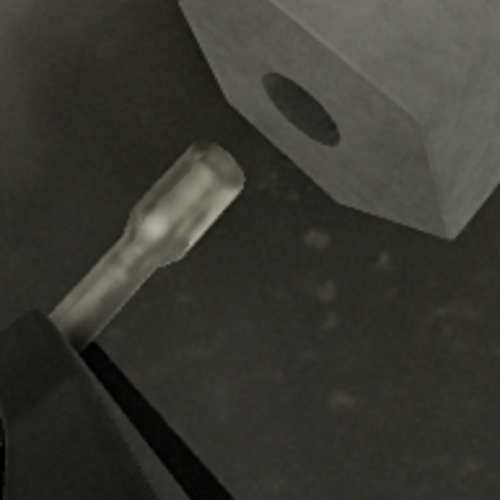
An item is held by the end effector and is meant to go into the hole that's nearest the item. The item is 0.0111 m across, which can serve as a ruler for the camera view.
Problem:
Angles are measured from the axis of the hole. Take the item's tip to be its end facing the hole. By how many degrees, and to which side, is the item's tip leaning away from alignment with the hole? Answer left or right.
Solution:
2 degrees, left
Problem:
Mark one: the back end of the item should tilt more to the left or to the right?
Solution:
left
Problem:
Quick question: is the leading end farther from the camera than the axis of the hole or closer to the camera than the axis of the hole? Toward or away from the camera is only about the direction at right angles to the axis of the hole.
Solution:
farther
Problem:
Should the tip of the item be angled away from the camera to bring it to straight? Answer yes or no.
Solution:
no
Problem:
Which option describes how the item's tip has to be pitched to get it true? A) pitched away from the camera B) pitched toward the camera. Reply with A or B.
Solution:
B
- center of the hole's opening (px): (299, 109)
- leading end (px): (223, 159)
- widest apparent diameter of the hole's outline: 103 px
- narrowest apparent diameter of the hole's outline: 35 px
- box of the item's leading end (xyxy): [199, 135, 248, 183]
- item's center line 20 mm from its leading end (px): (144, 246)
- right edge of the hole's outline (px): (337, 145)
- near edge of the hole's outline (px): (313, 96)
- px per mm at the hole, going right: 6.0
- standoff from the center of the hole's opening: 15.0 mm
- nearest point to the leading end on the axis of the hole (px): (241, 169)
